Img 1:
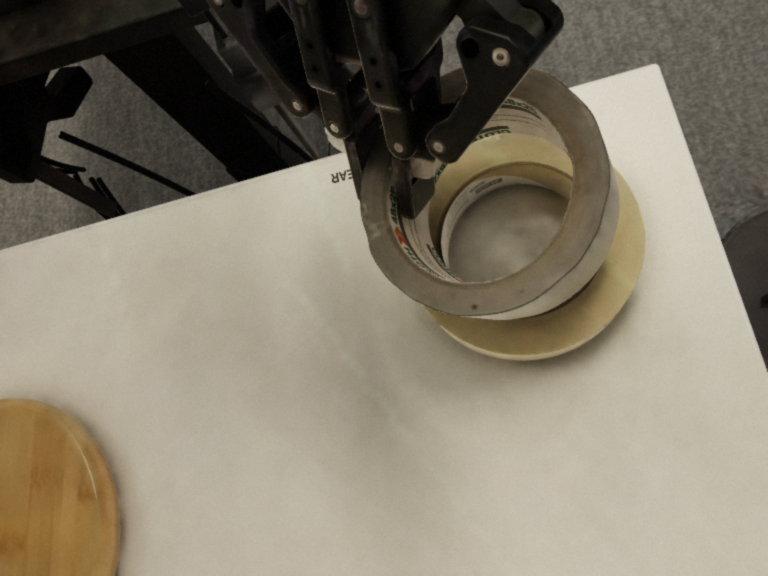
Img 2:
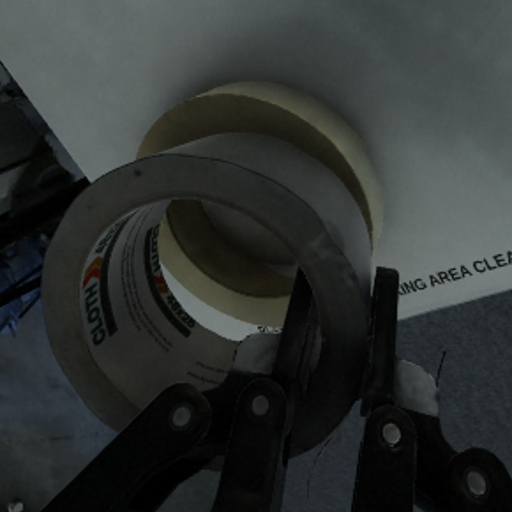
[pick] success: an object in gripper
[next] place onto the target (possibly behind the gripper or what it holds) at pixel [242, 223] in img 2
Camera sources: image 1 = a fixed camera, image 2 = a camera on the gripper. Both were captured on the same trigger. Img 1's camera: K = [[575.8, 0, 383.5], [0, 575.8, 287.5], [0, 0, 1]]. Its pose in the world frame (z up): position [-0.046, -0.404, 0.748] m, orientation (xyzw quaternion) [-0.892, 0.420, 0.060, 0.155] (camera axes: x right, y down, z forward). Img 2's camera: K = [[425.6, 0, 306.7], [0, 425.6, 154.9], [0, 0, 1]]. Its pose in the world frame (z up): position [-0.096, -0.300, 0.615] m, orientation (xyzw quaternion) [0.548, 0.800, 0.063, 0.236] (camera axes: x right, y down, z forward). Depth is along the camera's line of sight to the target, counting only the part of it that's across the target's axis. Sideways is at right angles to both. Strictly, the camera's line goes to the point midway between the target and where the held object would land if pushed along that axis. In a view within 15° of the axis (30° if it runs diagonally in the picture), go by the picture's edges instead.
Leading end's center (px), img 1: (503, 212)
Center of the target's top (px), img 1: (518, 237)
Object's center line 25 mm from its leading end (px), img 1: (489, 201)
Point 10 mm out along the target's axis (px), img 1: (518, 230)
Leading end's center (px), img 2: (245, 256)
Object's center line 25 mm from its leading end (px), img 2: (223, 285)
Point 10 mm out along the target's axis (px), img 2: (232, 235)
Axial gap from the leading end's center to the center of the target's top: 16.2 mm
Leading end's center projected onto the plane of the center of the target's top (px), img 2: (261, 235)
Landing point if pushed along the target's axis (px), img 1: (505, 223)
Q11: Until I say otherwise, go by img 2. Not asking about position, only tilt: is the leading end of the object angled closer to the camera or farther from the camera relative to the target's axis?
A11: Farther
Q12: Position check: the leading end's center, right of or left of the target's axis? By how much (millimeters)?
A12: 9.7 mm right
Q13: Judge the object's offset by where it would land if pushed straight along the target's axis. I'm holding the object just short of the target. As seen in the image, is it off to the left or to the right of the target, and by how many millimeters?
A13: To the right, 9.7 mm
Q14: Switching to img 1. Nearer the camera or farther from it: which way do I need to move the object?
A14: Nearer the camera.
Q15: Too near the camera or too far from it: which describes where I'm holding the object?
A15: Too far from it.
